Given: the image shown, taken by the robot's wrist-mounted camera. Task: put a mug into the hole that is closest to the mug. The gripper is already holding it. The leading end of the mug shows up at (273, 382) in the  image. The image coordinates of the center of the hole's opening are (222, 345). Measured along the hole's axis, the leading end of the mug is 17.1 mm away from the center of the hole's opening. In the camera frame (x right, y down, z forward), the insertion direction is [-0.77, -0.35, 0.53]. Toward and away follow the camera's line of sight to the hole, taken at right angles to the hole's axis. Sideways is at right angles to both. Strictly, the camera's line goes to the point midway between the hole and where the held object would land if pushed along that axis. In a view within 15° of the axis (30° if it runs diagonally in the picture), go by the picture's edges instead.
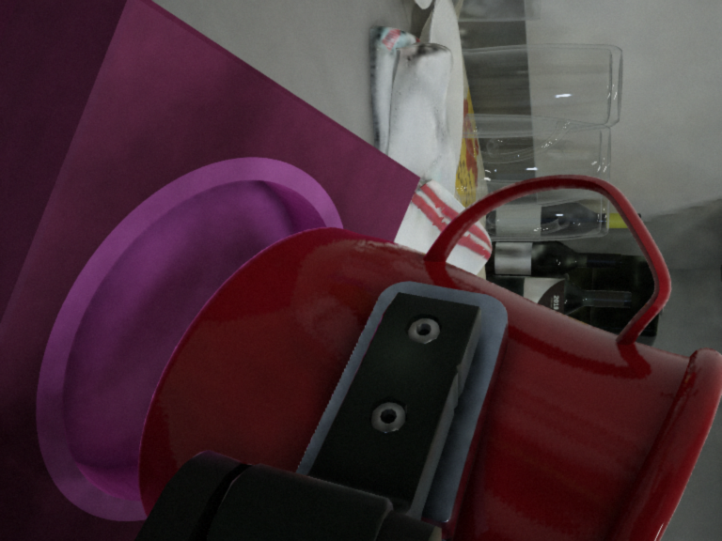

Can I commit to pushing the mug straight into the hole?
Not yet. Swing the mug's tail end 3 deg towards the camera, pivoting on its leading end. Move the mug 1 mm up in the image and 2 mm towards the camera. Then guide it straight in.
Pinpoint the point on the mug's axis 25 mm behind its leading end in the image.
(358, 435)
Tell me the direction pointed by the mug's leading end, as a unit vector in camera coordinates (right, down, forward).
[-0.79, -0.37, 0.48]
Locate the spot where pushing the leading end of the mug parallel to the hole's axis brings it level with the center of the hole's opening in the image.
(224, 351)
